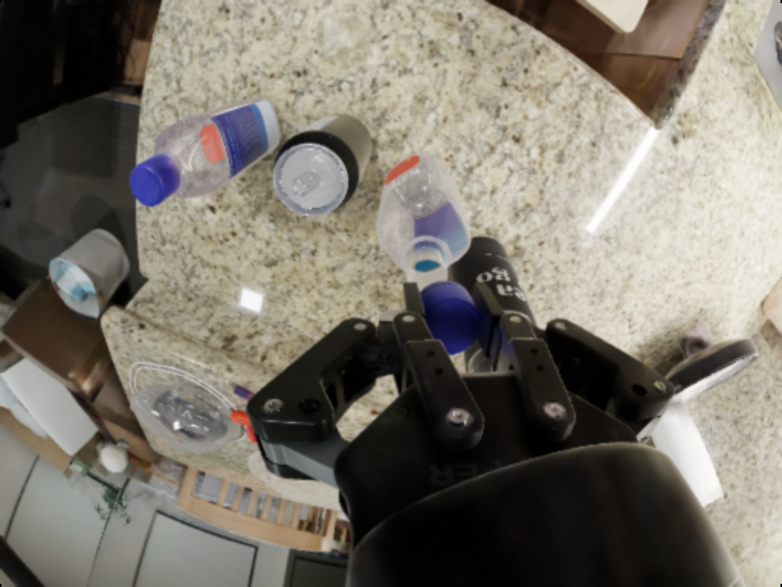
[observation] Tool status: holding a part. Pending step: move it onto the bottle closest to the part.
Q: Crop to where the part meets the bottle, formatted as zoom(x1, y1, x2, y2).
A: zoom(380, 210, 540, 370)
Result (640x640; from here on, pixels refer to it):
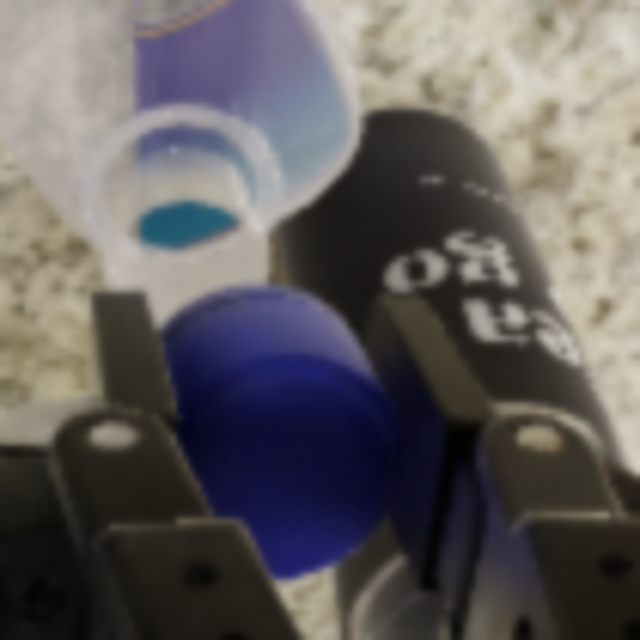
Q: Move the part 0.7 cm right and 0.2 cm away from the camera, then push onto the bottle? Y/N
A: No. That move goes the wrong way. Tilt the part's back end 6° left and 14° away from the camera, pivoting on its leading end. Move the part 0.7 cm left and 0.2 cm away from the camera. Then guide it straight on.
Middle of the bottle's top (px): [186, 262]
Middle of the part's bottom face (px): [249, 393]
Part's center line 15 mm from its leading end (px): [270, 448]
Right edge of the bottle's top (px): [271, 255]
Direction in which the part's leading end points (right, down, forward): [-0.03, -0.39, 0.92]
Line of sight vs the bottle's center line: 35°
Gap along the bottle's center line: 3.3 cm
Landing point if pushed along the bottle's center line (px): [232, 248]
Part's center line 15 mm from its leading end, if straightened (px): [258, 474]
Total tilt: 15°
